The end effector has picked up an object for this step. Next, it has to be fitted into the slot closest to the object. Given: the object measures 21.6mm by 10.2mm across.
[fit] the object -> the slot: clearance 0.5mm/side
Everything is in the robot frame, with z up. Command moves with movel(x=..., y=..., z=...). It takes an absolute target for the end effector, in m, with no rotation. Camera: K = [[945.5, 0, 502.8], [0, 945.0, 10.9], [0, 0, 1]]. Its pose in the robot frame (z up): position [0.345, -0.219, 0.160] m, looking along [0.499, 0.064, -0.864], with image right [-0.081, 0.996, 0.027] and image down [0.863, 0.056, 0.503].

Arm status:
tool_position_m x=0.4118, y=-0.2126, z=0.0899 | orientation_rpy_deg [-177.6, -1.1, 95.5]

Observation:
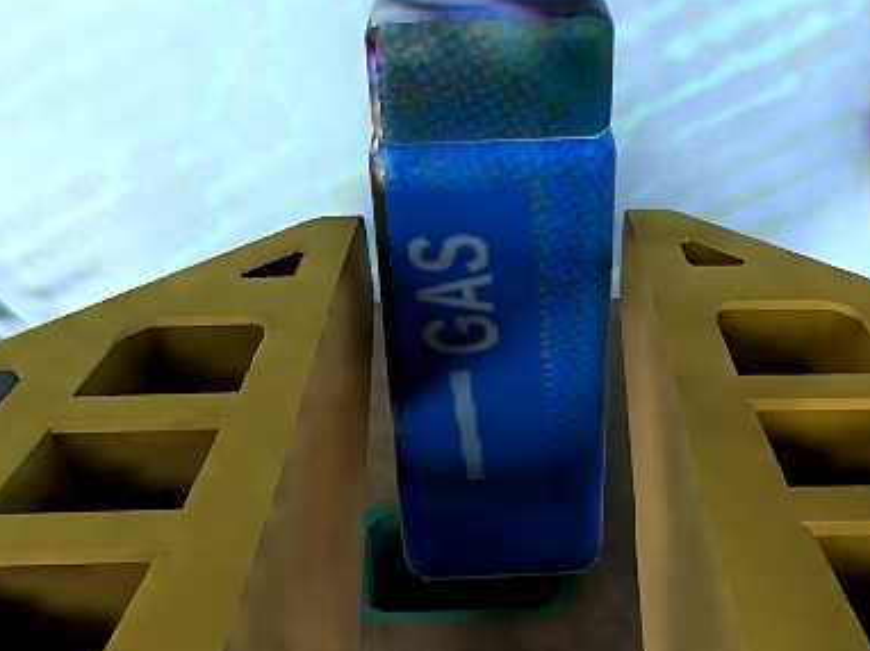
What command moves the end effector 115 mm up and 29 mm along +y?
movel(x=0.4118, y=-0.1836, z=0.2049)

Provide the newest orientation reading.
[-177.6, -1.1, 95.5]
